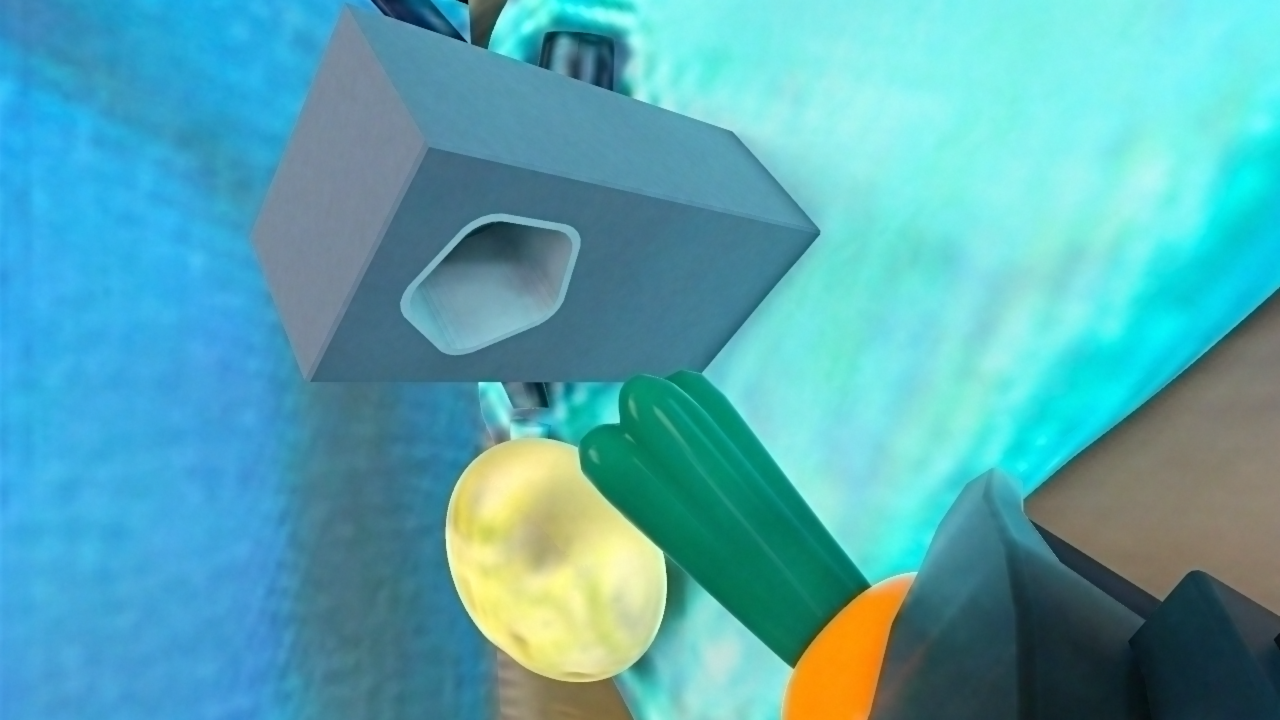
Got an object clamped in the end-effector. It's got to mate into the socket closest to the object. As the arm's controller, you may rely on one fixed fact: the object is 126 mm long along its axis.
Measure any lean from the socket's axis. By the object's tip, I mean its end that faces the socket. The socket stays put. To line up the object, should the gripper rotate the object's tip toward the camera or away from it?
Rotate the tip 2° toward the camera.
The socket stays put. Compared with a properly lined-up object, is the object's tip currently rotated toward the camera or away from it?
The tip is rotated 2° away from the camera.
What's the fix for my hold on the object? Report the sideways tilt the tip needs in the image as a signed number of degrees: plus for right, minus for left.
12°
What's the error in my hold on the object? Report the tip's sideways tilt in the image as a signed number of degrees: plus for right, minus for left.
-12°
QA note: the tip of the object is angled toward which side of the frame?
Left
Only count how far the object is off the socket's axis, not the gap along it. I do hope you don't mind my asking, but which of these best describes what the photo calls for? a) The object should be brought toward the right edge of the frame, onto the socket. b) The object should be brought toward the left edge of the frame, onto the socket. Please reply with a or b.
b
